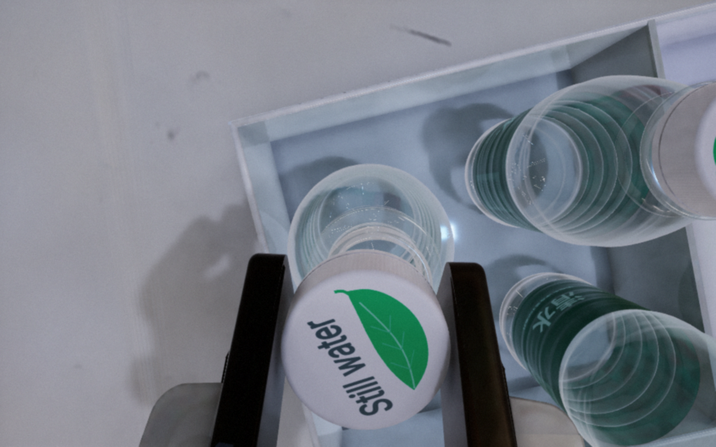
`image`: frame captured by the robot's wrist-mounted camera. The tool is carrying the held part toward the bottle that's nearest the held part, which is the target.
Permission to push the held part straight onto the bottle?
No. Tilt the held part's back end 5 degrees toward the top of the picture, pivoting on its leading end. Move the held part 2.7 mm to the right and 6.7 mm toward the top of the picture. Then slide it straight on.
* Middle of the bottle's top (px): (376, 287)
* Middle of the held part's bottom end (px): (364, 322)
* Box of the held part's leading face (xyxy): [289, 249, 440, 392]
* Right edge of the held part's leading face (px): (440, 322)
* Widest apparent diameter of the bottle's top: 114 px
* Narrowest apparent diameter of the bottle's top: 111 px
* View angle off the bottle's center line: 13 degrees
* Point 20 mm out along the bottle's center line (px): (380, 311)

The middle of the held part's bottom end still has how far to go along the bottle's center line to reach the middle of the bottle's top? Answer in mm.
Can't tell exactly from nearly end-on: roughly 2 to 14 mm. A look from the side would settle it.
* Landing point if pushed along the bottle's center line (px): (364, 316)
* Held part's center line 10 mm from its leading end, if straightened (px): (365, 337)
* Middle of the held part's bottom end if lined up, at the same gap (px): (377, 292)
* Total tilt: 5 degrees
